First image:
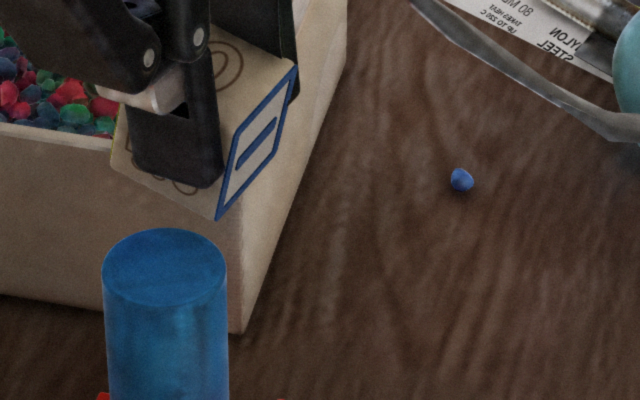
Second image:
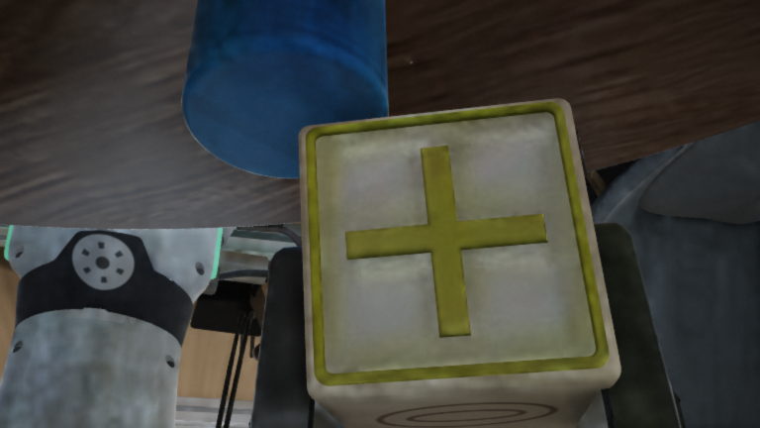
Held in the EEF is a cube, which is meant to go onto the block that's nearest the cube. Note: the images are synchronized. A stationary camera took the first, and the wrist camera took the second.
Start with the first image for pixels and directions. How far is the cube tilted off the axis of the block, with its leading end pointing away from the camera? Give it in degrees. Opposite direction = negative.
5.4
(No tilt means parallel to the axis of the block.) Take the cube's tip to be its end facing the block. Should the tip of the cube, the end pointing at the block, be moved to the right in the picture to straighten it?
Yes
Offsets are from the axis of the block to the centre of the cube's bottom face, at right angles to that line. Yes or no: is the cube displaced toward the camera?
No
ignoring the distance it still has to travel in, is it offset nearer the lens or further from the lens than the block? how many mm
further from the lens, 20.5 mm
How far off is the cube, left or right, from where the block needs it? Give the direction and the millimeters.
7.7 mm right
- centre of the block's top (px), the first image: (163, 266)
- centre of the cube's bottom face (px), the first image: (192, 160)
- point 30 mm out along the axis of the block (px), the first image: (159, 168)
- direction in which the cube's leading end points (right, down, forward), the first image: [-0.14, 0.69, 0.71]
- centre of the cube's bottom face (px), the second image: (438, 170)
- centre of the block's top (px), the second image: (286, 120)
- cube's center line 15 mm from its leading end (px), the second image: (447, 285)
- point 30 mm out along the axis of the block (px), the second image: (274, 310)
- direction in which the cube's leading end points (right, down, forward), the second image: [-0.03, -0.91, 0.41]
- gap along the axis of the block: 15.1 mm
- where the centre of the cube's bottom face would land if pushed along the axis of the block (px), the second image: (432, 80)
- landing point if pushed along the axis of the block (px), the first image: (193, 208)
